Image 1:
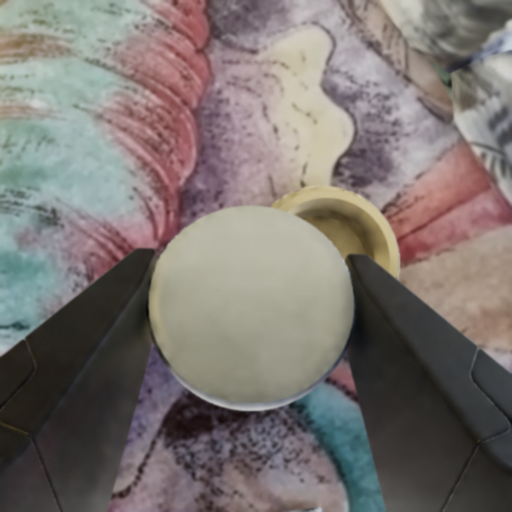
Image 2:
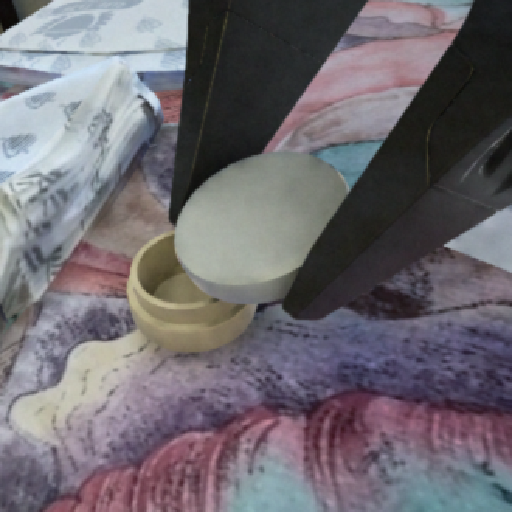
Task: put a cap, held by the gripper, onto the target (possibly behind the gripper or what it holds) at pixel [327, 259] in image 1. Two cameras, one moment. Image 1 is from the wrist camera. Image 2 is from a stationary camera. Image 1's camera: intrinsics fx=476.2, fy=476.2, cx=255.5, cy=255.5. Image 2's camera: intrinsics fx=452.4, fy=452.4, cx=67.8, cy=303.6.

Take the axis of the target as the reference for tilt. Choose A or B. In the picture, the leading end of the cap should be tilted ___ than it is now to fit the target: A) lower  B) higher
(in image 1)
B
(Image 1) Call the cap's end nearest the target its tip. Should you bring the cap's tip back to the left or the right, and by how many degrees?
The right, 2°
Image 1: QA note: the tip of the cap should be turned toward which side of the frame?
Right
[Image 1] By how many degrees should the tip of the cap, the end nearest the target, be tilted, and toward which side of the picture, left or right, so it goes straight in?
2° to the right
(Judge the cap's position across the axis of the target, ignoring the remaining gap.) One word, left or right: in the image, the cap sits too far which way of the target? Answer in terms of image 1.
left
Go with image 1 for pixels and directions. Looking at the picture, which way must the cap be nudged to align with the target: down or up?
Up
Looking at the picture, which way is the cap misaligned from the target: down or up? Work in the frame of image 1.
Down
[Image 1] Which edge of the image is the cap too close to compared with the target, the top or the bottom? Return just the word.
bottom
